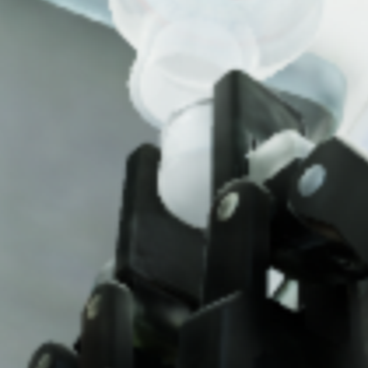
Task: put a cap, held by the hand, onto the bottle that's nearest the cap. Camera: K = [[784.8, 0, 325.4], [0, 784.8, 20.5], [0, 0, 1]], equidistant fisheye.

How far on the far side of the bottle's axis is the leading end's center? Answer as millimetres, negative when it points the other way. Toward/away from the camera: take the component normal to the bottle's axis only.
+8.6
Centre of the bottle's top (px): (187, 93)
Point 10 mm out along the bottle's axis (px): (180, 122)
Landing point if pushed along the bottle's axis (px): (222, 130)
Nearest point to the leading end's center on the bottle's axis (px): (184, 104)
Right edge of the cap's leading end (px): (279, 152)

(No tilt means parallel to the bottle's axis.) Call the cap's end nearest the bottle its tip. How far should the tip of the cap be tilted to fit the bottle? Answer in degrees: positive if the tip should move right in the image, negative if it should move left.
+4.2°

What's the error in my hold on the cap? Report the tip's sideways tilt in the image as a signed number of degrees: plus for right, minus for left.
-4.2°
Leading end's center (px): (220, 142)
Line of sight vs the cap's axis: 40.4°
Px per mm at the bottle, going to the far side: 3.4

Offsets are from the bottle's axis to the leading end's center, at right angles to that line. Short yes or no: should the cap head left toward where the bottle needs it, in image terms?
Yes

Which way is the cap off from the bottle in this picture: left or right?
right
